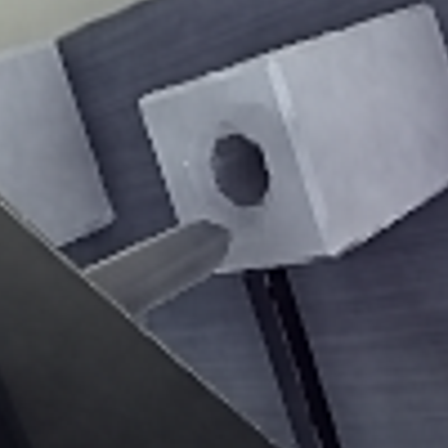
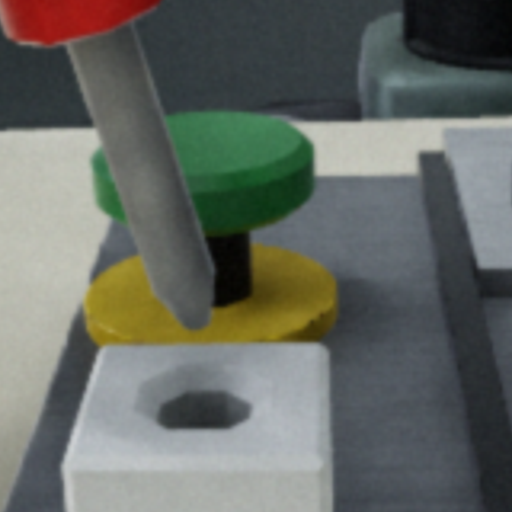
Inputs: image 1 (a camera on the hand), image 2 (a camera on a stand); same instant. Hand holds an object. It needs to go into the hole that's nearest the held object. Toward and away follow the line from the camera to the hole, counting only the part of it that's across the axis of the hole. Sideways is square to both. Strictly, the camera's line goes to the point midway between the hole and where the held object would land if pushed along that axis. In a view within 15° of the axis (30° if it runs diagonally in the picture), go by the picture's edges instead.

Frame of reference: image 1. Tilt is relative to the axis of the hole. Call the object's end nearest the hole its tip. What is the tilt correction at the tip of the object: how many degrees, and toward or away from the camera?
14° toward the camera

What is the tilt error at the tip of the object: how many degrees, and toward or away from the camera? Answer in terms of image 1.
14° away from the camera

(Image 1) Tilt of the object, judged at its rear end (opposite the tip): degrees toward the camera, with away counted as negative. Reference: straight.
14°

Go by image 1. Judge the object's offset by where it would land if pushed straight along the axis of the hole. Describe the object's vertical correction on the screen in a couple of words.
Move it up
